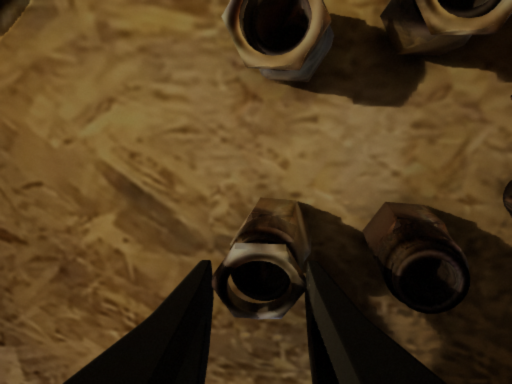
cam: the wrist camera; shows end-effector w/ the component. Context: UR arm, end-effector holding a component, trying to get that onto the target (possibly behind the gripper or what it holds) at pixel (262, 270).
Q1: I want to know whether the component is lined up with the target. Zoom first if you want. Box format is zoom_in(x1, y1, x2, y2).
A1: zoom_in(170, 210, 320, 360)
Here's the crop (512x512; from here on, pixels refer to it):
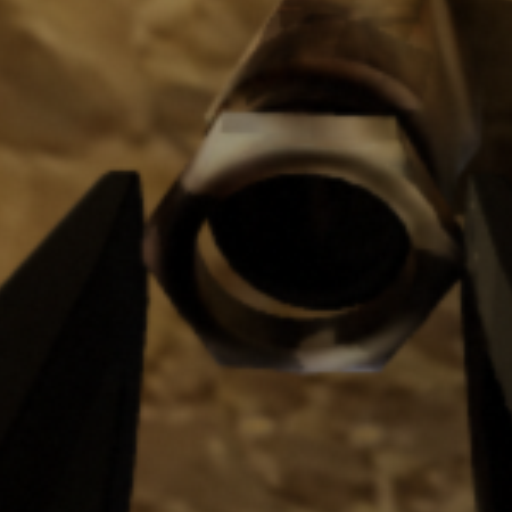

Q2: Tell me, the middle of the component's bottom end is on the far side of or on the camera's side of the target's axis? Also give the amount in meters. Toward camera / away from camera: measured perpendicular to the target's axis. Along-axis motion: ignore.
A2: 0.0003 m to the far side

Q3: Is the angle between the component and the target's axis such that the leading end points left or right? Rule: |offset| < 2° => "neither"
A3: left

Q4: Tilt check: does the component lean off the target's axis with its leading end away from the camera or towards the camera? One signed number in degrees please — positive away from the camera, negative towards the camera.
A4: -10

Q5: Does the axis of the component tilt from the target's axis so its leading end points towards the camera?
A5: yes
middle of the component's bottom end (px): (304, 234)
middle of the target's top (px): (315, 207)
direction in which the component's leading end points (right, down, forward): [0.02, -0.43, 0.90]
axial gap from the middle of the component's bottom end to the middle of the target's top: 0.0053 m
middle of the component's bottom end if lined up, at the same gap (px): (307, 232)
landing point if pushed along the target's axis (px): (312, 209)
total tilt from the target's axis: 15°
